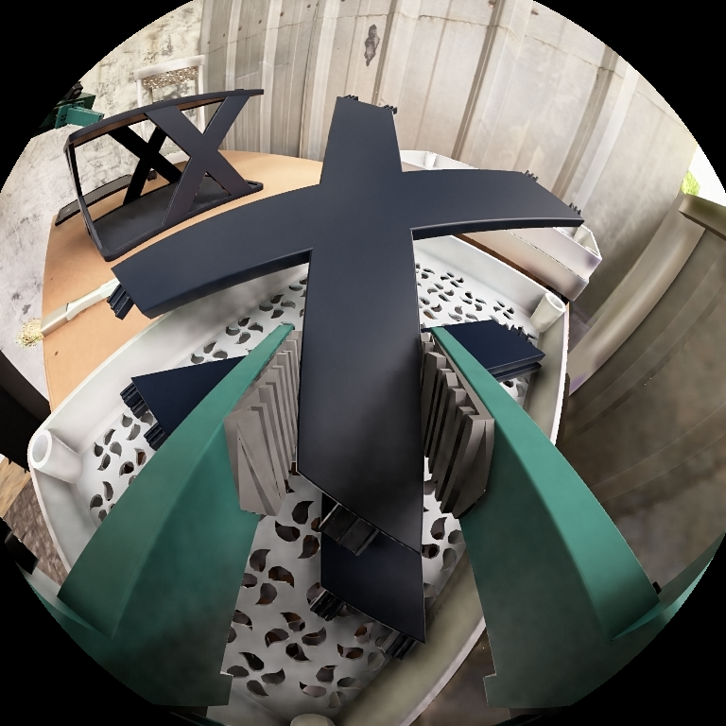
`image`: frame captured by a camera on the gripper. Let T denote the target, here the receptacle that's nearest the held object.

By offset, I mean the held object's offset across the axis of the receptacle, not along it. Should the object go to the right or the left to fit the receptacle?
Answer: It should go to the right.
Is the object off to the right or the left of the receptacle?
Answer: It's off to the left.
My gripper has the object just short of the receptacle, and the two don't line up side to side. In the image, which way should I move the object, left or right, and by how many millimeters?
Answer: Right, 9.8 mm
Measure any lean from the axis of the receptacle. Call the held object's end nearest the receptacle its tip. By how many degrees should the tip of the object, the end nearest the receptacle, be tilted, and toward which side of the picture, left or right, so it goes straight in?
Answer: 3° to the left
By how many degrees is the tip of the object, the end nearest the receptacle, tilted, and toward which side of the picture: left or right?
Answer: 3° to the right
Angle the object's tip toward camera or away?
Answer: toward
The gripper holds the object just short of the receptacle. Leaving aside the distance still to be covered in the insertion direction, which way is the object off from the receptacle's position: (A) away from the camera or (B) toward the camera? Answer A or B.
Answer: A
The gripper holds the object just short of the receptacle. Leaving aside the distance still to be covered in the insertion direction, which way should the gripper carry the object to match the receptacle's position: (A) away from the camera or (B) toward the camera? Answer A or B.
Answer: B
